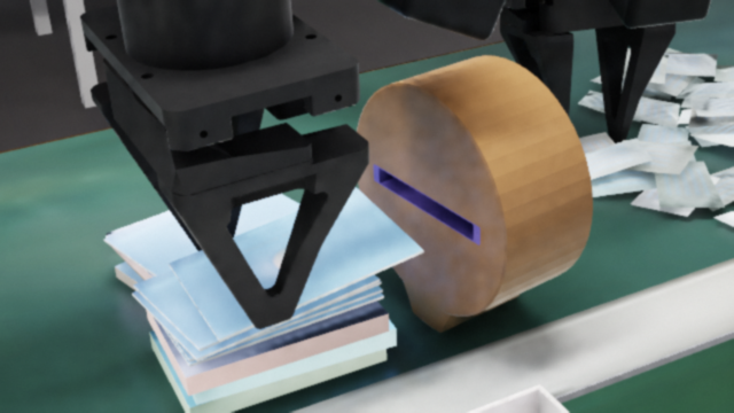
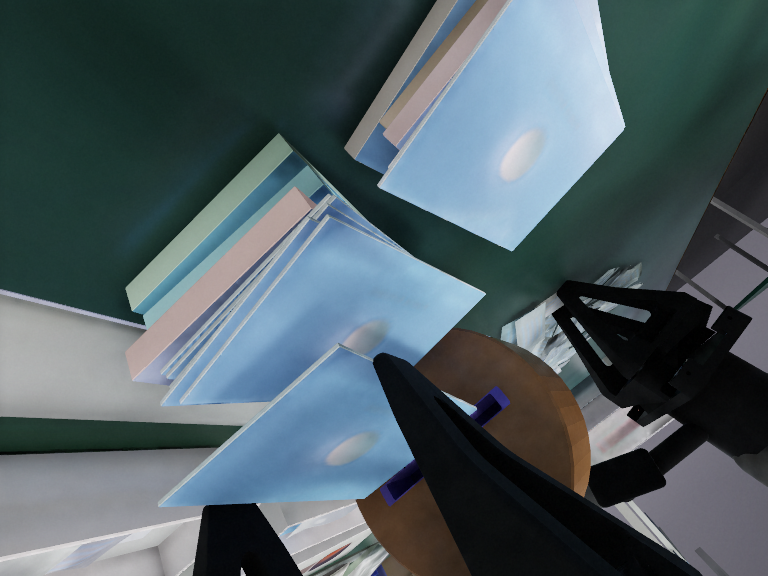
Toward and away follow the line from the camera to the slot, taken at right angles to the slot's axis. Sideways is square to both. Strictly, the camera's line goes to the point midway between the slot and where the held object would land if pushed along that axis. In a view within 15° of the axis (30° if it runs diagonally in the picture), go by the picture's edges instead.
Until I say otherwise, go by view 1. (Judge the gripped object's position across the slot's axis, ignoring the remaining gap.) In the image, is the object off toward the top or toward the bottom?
Bottom
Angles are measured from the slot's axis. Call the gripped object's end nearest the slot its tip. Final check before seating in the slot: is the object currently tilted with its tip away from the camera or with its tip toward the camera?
It is tilted with its tip 11° toward the camera.
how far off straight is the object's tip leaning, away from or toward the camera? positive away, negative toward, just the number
-11°
